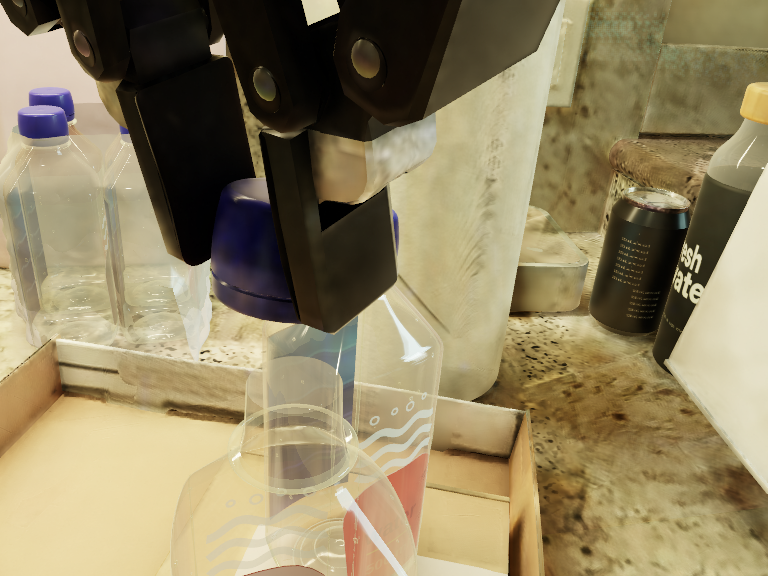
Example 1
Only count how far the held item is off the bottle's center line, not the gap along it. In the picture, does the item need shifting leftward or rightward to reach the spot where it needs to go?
It needs shifting rightward.
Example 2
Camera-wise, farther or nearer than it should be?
Nearer
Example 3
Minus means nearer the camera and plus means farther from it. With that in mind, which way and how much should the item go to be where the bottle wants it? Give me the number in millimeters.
+7.2 mm
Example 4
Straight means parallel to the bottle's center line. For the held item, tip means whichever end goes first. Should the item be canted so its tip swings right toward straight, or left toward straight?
Right
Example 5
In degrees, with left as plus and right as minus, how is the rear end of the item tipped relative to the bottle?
-6°
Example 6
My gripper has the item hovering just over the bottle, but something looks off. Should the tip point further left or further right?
Further right.
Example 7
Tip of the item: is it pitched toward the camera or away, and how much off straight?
Toward, 8°
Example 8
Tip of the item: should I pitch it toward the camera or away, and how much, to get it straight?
Away, 8°
